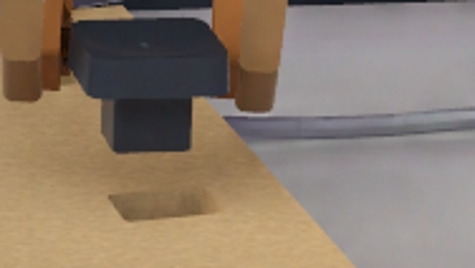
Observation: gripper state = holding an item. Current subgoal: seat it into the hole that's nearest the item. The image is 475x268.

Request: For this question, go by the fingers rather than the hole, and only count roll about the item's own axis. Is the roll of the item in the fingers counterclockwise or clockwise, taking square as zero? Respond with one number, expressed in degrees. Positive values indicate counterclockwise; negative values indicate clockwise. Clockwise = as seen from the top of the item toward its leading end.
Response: 12
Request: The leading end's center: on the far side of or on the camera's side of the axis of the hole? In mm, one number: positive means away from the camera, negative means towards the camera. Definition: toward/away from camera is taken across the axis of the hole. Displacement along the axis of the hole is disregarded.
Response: -1.7
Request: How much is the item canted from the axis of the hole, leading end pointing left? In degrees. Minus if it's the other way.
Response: 4
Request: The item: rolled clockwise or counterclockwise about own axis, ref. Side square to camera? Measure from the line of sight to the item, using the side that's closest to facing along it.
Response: counterclockwise
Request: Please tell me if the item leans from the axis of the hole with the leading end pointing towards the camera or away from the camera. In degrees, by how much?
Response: away, 2 degrees
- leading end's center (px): [145, 140]
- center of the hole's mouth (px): [164, 203]
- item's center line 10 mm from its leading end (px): [148, 51]
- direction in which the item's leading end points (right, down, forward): [-0.05, 0.96, 0.27]
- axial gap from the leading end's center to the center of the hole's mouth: 7.8 mm
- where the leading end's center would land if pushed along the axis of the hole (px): [148, 208]
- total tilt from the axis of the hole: 4 degrees
